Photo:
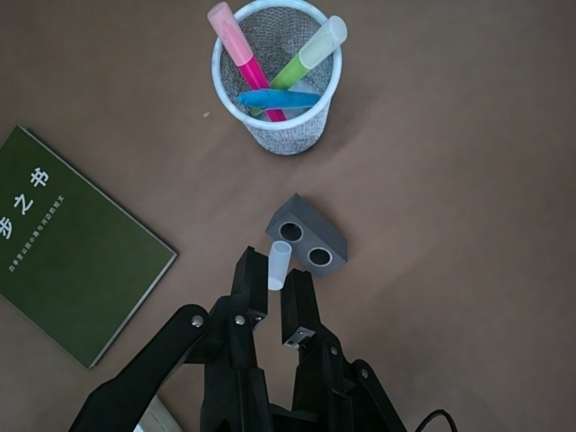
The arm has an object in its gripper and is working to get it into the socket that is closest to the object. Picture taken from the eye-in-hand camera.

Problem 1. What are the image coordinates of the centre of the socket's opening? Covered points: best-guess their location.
(290, 232)
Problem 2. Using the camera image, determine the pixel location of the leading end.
(281, 247)
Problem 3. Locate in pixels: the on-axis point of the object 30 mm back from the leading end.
(272, 281)
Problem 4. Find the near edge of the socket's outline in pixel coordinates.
(293, 223)
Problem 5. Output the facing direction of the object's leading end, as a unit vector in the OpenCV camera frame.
[0.19, -0.66, 0.73]
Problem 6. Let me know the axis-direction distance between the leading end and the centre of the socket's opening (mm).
13.7 mm
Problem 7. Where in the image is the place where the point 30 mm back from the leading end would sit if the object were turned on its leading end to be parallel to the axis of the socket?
(272, 275)
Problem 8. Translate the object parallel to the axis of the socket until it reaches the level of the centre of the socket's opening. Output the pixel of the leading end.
(285, 237)
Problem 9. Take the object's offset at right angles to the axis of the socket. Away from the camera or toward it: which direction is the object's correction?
Toward the camera.
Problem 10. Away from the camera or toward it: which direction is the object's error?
Away from the camera.
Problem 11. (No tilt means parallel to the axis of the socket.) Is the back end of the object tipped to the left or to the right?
right
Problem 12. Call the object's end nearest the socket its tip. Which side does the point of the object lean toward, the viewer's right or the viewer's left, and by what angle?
The viewer's left, 3°
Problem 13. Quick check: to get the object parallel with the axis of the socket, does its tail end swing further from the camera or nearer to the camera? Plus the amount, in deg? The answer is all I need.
Nearer, 10°
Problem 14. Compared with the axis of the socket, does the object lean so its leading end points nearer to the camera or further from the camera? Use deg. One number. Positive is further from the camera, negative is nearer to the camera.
-10
